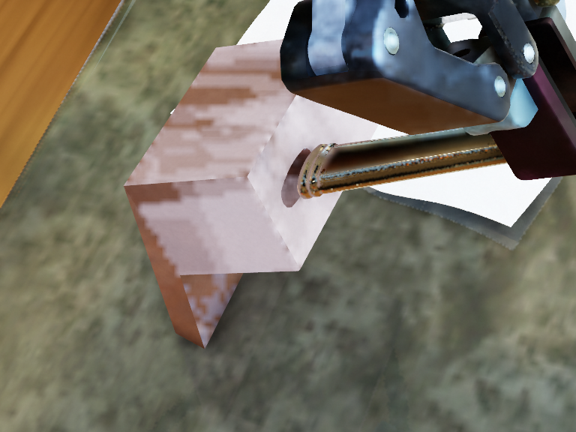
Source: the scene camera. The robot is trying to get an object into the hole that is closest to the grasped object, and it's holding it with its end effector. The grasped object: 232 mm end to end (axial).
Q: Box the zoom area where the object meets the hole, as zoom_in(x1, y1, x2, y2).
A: zoom_in(210, 50, 550, 390)
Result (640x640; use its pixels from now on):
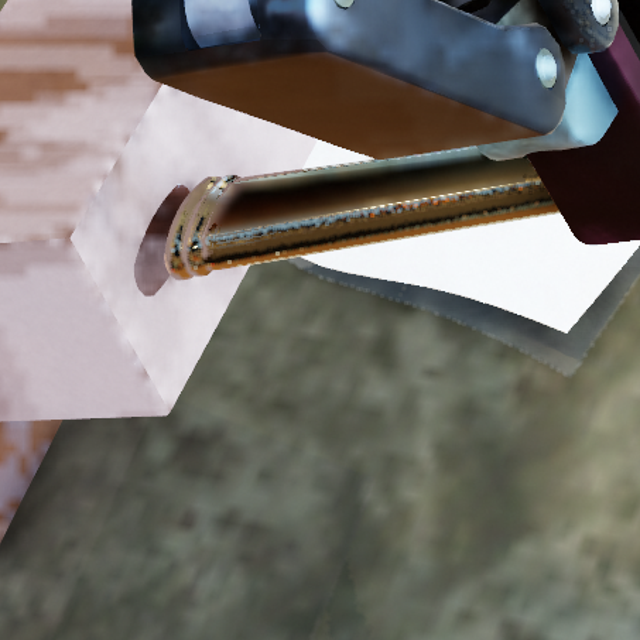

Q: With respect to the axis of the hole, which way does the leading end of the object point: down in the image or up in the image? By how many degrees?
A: down, 4°

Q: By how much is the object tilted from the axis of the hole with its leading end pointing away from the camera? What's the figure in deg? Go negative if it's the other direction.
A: 2

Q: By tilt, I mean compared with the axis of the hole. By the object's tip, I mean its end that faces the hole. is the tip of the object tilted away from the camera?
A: yes

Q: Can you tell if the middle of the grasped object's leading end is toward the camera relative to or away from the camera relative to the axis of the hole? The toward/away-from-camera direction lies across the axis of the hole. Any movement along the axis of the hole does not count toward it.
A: toward

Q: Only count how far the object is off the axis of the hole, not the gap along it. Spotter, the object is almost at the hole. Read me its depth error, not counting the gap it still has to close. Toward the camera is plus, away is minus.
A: +1.1 mm
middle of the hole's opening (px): [165, 240]
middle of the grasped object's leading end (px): [183, 230]
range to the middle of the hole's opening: 50.2 cm
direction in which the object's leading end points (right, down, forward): [-0.79, 0.11, 0.60]
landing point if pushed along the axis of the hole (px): [160, 232]
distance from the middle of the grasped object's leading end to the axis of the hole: 1.7 mm
